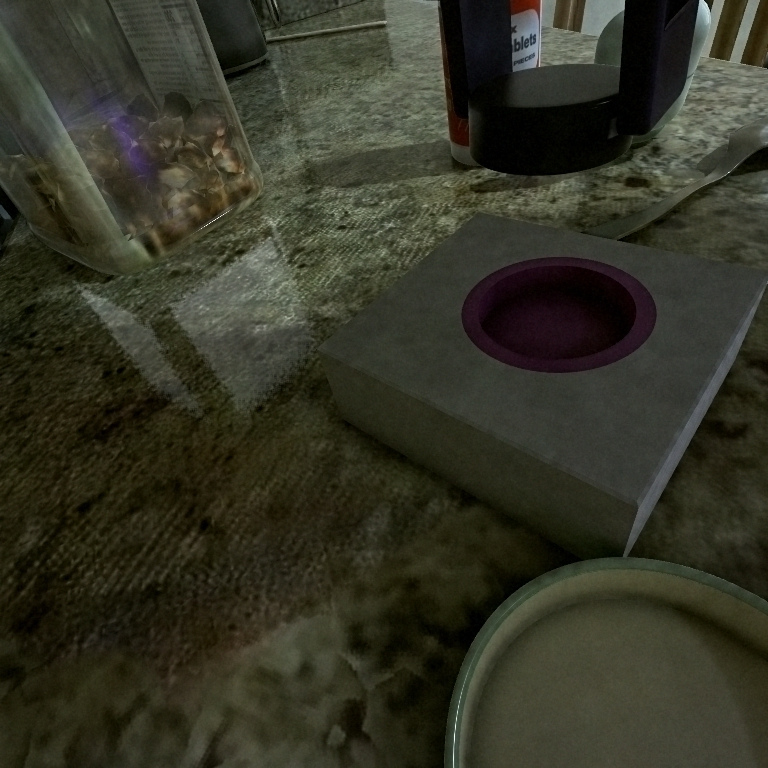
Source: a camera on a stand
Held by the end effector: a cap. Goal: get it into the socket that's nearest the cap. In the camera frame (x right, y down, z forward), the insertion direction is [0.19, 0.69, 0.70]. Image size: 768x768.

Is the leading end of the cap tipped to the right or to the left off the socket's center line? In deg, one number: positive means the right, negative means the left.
-2
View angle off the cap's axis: 71°
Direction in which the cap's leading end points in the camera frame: [0.14, 0.72, 0.68]
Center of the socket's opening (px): (553, 307)
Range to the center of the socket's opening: 14.7 cm
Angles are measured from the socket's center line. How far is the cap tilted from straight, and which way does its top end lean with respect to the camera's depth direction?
3 degrees, top end away from the camera
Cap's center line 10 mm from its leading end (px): (550, 103)
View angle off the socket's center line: 52°
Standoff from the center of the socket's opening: 34.9 mm
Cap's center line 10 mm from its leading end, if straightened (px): (549, 104)
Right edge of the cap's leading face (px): (631, 141)
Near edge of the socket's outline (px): (551, 359)
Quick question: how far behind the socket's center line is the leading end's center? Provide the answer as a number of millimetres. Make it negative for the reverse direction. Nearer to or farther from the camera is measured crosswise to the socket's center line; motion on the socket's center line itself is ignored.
23.1
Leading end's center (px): (547, 146)
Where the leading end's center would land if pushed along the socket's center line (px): (542, 261)
